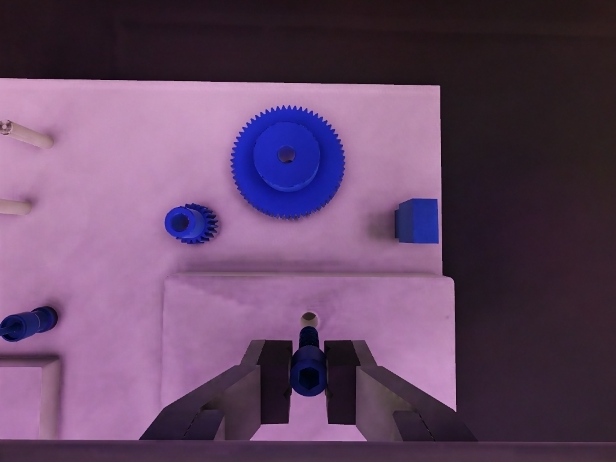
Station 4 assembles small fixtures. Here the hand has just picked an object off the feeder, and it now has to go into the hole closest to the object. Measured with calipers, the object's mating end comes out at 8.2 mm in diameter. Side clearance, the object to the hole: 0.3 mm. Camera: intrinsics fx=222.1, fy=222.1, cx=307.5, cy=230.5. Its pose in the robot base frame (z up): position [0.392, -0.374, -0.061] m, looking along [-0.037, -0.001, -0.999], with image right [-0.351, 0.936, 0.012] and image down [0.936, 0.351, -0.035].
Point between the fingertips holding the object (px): [308, 356]
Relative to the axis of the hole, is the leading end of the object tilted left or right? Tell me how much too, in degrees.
Right, 1.3 degrees
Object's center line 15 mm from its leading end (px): [308, 354]
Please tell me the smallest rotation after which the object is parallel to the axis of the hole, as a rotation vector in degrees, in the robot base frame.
[0, -4, 0]
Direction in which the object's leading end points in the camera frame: [0.01, -0.04, 1.00]
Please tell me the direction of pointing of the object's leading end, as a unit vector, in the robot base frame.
[-0.08, -0.01, -1.00]
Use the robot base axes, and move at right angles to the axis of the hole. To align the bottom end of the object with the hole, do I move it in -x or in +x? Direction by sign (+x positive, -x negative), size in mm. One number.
0.0
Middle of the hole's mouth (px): [309, 321]
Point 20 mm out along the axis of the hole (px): [309, 338]
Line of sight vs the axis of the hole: 20.2 degrees
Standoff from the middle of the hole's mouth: 16.3 mm
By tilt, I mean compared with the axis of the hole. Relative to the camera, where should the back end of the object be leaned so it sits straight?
Toward the camera
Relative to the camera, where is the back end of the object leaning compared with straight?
Away from the camera
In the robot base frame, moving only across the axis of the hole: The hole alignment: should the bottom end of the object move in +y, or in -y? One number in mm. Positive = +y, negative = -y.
0.4
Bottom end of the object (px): [308, 334]
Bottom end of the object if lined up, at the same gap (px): [309, 334]
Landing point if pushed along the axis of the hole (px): [308, 320]
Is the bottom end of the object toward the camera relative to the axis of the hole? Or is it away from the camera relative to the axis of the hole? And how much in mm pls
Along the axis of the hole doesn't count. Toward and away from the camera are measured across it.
Toward, 0.2 mm
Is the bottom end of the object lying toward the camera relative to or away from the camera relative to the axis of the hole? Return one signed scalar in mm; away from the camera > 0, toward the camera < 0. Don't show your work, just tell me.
-0.2
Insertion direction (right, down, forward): [-0.01, 0.03, 1.00]
